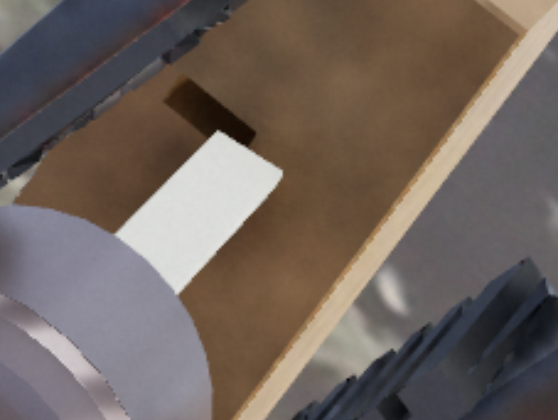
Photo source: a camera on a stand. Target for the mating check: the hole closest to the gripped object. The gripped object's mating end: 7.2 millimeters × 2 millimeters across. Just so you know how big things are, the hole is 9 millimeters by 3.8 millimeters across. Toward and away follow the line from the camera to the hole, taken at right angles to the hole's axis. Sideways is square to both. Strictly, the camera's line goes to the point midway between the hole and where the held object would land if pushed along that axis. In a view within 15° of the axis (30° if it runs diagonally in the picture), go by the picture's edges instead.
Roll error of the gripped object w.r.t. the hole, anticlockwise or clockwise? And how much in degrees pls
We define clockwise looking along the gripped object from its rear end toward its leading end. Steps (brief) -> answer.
Across its leading end, its midline runs from (213, 137) to (279, 180)
Matched to the hole, that would run from (214, 134) to (277, 183)
So it's rolled about 6° anticlockwise
So: Anticlockwise, 6°

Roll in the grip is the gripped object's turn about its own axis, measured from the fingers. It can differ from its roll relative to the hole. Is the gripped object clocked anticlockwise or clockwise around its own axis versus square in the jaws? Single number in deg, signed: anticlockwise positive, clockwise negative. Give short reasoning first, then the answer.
Across its leading end, its midline runs from (213, 137) to (279, 180)
Square in the fingers, that would run from (222, 127) to (270, 190)
So it's rolled about 22° anticlockwise
So: 22

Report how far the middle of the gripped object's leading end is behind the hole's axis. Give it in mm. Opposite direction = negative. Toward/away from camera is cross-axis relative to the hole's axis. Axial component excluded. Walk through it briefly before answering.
Leading end at (246, 158), hole at (209, 116)
Gap along the axis ≈ 3.1 mm
Pushed straight in, it lands at (259, 146)
Its miss has a component of 16.0 px toward the viewer
Scale that way ≈ 9.29 px/mm
Offset = 16.0 / 9.29 = 1.7 mm
So: -1.7

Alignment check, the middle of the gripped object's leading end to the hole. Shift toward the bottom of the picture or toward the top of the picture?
Up

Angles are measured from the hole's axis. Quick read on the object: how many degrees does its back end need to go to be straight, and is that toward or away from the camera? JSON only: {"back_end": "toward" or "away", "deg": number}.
{"back_end": "away", "deg": 8}

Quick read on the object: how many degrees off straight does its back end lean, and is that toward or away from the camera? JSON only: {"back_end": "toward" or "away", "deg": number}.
{"back_end": "toward", "deg": 8}
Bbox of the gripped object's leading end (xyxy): [208, 129, 284, 188]
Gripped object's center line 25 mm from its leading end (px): (165, 244)
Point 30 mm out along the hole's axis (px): (74, 239)
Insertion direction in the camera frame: [0.43, -0.32, 0.85]
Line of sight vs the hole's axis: 32°
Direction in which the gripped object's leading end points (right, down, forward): [0.33, -0.25, 0.91]
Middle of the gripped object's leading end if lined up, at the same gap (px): (196, 128)
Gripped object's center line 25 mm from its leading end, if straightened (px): (136, 262)
